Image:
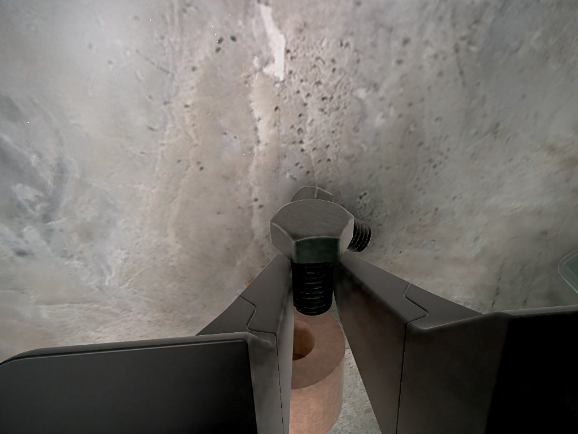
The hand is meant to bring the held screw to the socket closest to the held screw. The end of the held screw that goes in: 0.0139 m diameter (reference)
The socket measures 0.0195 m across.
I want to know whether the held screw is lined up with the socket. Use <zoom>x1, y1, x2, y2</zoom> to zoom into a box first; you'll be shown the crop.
<zoom>100, 134, 400, 434</zoom>
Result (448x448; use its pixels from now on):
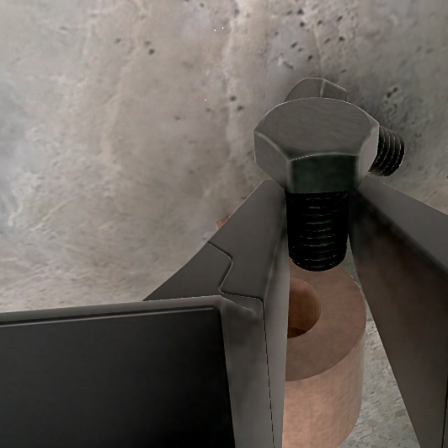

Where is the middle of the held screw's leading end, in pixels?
(317, 251)

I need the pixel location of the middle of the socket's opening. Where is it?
(283, 305)

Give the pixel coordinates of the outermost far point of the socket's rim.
(283, 276)

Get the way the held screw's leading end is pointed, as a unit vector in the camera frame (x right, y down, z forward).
[0.03, 0.86, 0.50]

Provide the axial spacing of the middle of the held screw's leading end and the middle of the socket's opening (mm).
22.0

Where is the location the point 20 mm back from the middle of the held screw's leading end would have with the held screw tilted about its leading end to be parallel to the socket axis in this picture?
(316, 179)

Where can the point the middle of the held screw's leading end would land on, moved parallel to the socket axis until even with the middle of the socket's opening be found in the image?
(318, 318)

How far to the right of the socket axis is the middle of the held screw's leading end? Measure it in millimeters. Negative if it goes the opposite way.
8.6

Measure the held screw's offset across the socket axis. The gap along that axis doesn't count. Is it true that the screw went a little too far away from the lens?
No

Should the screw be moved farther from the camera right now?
Yes

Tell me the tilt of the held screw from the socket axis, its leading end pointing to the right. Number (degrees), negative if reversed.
-1

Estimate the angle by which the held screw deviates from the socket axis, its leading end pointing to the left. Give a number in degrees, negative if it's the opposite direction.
1
